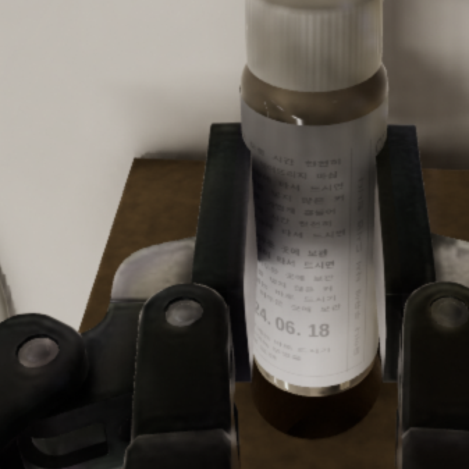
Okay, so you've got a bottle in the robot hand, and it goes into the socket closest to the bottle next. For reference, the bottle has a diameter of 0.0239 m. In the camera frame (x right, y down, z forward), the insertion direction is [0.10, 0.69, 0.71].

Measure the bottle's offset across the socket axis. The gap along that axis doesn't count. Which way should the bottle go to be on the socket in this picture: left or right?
left
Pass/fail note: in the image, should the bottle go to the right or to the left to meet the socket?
To the left
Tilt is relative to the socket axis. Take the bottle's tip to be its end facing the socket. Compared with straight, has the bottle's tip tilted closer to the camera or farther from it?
Closer to the camera.
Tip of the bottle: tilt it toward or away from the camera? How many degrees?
Away, 14°
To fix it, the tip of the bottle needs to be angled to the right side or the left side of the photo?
It needs to be angled to the right side.
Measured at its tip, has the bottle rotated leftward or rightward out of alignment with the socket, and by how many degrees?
Leftward, 7°
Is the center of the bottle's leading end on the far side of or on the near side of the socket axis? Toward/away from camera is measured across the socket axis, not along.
Far side
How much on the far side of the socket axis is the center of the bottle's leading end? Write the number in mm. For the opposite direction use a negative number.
2
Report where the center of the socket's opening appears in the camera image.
(315, 376)
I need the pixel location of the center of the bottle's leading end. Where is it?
(314, 354)
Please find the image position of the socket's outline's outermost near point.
(326, 438)
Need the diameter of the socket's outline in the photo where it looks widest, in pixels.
133
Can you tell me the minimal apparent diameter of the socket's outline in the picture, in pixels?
120
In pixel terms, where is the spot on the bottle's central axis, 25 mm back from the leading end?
(314, 251)
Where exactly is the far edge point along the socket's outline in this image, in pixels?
(304, 319)
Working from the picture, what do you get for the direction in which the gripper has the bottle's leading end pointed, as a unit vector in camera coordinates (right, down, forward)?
[0.01, 0.86, 0.51]
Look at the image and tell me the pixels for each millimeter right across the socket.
5.2
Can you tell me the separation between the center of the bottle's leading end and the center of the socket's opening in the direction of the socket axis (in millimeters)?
5
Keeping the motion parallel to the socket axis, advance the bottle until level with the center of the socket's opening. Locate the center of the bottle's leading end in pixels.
(317, 367)
